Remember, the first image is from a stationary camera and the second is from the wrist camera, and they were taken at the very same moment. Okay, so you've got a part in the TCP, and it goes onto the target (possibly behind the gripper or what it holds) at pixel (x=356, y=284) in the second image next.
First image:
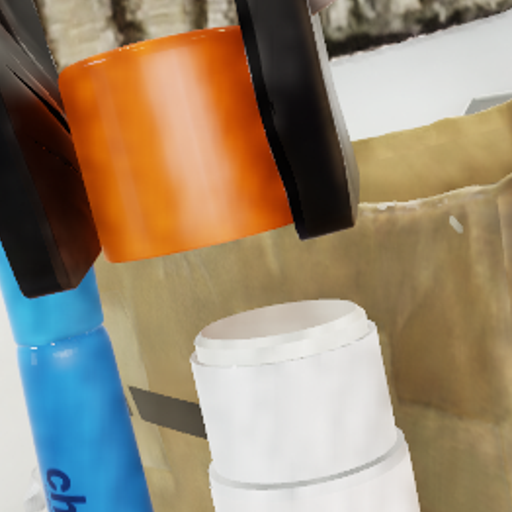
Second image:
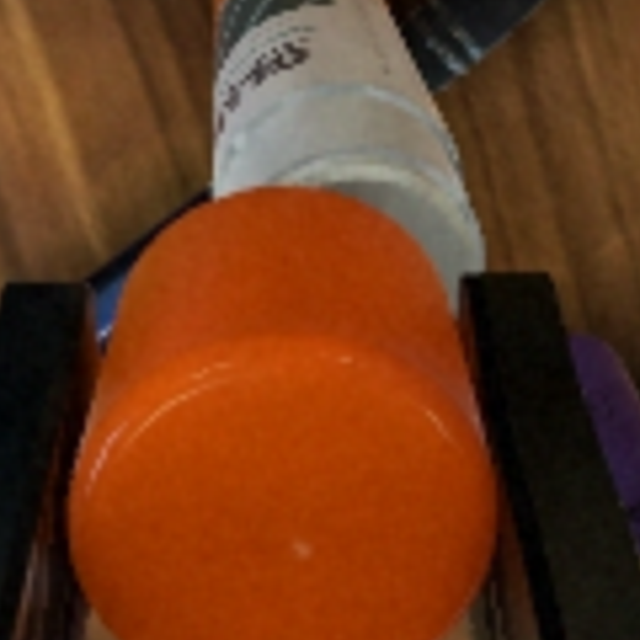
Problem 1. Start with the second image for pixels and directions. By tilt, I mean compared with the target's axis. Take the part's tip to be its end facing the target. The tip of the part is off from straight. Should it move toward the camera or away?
toward
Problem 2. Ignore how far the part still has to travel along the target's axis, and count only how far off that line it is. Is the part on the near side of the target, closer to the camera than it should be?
Yes
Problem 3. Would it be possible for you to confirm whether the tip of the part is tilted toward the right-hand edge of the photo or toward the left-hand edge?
It is tilted toward the right-hand edge.
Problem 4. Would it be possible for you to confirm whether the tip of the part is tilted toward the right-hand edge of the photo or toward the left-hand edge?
It is tilted toward the right-hand edge.
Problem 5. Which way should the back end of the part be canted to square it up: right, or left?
It should be canted right.
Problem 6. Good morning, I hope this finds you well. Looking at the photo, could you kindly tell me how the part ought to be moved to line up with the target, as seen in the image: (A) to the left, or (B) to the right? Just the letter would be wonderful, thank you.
B
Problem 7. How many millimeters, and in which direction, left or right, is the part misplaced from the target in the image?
6.9 mm, left
